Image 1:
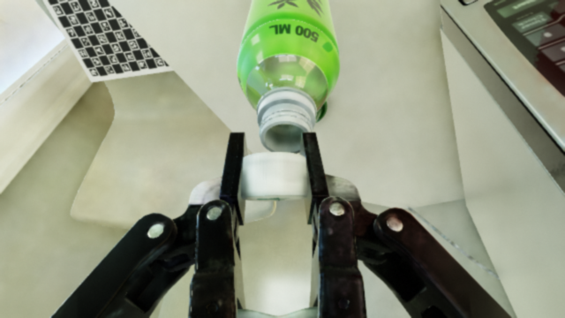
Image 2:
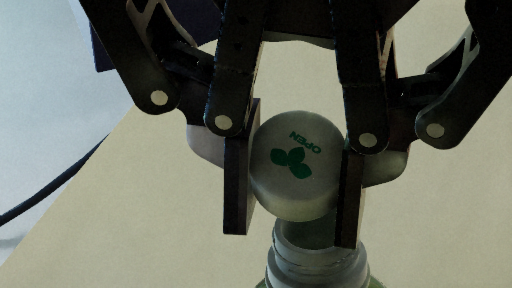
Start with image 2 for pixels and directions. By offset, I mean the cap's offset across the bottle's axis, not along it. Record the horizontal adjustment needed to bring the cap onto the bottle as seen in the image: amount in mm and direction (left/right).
4.0 mm right

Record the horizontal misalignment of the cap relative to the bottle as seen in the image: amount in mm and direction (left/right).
4.0 mm left

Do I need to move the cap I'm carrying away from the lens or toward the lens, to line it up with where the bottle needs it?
I need to move it toward the lens.

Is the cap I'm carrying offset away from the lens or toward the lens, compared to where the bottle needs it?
It's offset away from the lens.

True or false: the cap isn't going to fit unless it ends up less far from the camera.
True

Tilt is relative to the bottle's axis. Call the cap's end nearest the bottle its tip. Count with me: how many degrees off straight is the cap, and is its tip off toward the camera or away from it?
25 degrees, away from the camera.

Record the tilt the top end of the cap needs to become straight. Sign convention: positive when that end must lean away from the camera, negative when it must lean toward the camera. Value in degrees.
25°
